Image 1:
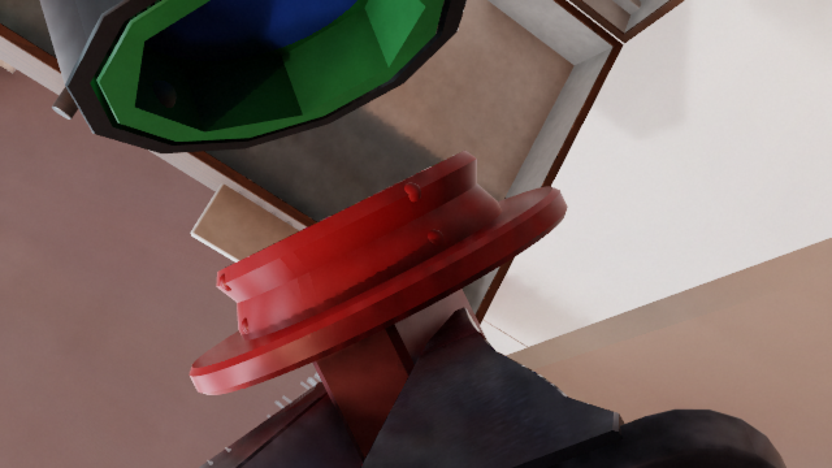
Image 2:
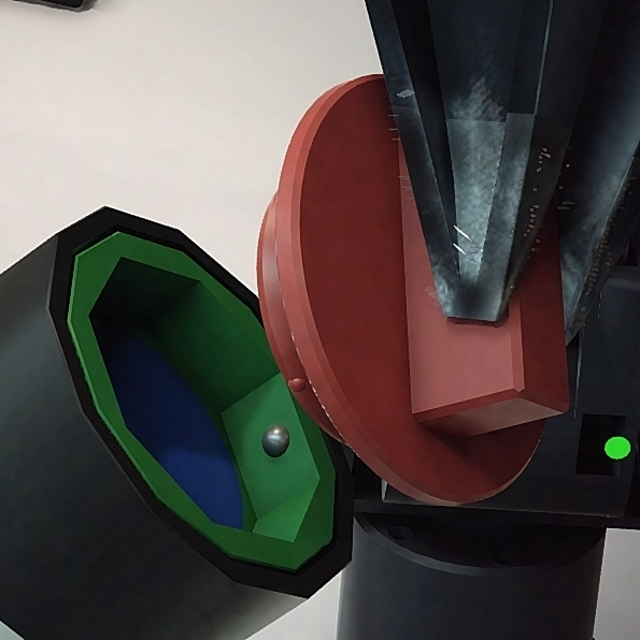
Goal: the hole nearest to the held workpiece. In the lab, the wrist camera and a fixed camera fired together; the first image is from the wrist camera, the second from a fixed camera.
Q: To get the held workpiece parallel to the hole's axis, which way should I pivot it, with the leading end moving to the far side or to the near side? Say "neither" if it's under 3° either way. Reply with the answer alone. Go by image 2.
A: near side
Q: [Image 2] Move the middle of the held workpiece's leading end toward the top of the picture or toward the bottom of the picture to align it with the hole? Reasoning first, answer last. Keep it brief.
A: Leading end at (347, 308), hole at (206, 398)
Gap along the axis ≈ 25.6 mm
Pushed straight in, it lands at (209, 403)
Its miss has a component of 5.1 px toward the bottom of the picture
Scale that way ≈ 7.32 px/mm
Offset = 5.1 / 7.32 = 0.7 mm
Final answer: up
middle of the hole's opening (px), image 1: (282, 56)
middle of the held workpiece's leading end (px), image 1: (342, 210)
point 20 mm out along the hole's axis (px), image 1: (325, 175)
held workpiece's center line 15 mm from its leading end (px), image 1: (388, 303)
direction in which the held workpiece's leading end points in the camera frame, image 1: [-0.44, -0.90, -0.06]
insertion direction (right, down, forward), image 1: [-0.35, -0.90, 0.24]
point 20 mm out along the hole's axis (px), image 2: (314, 325)
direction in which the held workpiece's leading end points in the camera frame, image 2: [-0.76, 0.23, 0.61]
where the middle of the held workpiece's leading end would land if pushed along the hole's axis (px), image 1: (285, 57)
